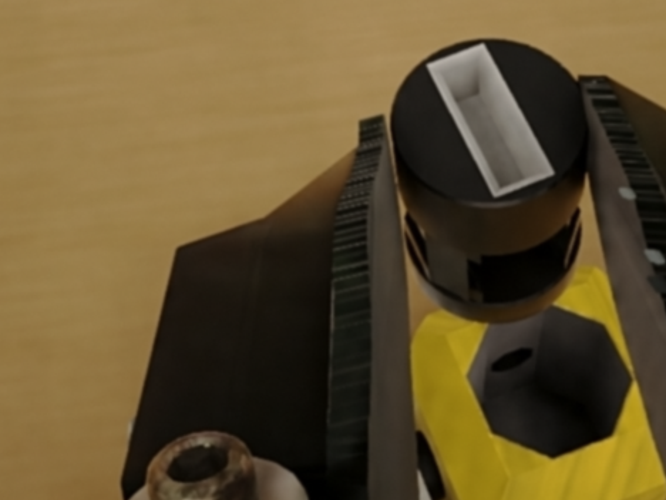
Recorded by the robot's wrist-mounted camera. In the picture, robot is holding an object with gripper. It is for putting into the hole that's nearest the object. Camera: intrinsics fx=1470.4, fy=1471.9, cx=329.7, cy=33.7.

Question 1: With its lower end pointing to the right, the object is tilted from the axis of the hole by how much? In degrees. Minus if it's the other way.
3
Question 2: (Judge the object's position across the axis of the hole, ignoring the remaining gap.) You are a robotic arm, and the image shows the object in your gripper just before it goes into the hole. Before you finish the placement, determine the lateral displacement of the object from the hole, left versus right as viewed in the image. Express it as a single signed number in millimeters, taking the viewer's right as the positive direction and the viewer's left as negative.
-7.6 mm
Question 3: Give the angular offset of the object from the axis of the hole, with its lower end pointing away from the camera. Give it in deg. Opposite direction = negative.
1
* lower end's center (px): (493, 252)
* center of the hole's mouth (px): (549, 376)
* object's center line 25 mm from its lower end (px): (488, 119)
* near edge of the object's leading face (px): (481, 329)
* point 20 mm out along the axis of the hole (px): (562, 301)
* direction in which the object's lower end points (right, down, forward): [0.10, 0.57, 0.81]
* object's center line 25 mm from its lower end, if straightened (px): (504, 118)
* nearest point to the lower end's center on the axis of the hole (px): (571, 256)
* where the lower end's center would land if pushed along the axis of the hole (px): (482, 372)
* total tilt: 3°
